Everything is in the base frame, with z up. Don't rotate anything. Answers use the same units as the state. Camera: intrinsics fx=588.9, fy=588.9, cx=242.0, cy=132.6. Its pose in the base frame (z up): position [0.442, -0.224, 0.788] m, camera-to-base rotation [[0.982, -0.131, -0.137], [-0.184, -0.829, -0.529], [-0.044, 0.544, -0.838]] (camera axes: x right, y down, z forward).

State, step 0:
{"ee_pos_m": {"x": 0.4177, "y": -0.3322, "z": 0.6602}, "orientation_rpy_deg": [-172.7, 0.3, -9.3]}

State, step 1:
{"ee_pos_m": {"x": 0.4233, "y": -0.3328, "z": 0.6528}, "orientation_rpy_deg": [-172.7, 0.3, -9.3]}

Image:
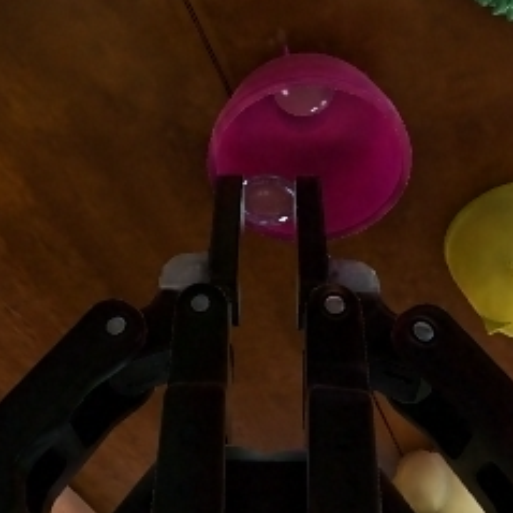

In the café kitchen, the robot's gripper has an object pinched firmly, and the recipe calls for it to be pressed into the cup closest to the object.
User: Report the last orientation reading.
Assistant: [-172.7, 0.3, -9.3]
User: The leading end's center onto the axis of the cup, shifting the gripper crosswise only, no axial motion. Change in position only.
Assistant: {"x": 0.0128, "y": 0.0052, "z": 0.0000}
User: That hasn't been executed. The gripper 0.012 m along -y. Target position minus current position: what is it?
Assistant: {"x": 0.0000, "y": -0.0120, "z": 0.0000}
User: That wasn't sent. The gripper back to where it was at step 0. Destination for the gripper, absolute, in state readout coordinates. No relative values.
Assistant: {"x": 0.4177, "y": -0.3322, "z": 0.6602}
